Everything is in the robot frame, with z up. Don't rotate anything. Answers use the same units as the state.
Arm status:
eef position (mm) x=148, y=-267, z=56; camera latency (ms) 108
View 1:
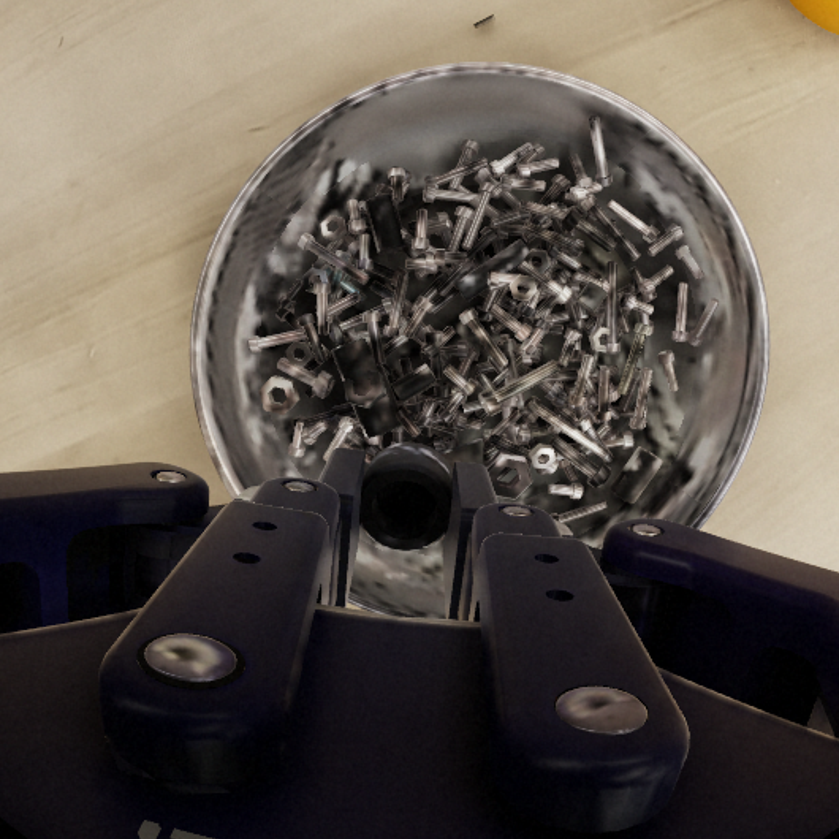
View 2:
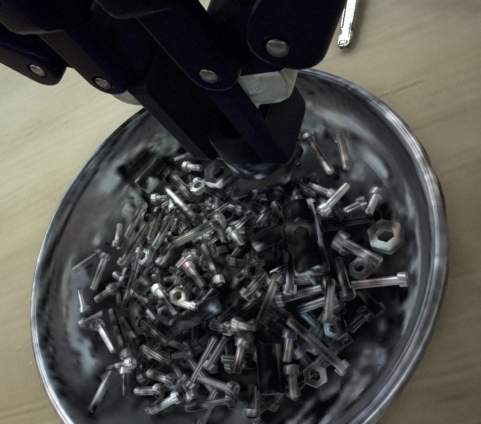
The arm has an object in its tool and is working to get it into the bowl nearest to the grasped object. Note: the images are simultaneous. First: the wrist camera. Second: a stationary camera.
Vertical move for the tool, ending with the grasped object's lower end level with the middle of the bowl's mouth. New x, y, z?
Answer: x=148, y=-267, z=50
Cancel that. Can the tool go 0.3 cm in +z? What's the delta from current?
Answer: x=0, y=0, z=3
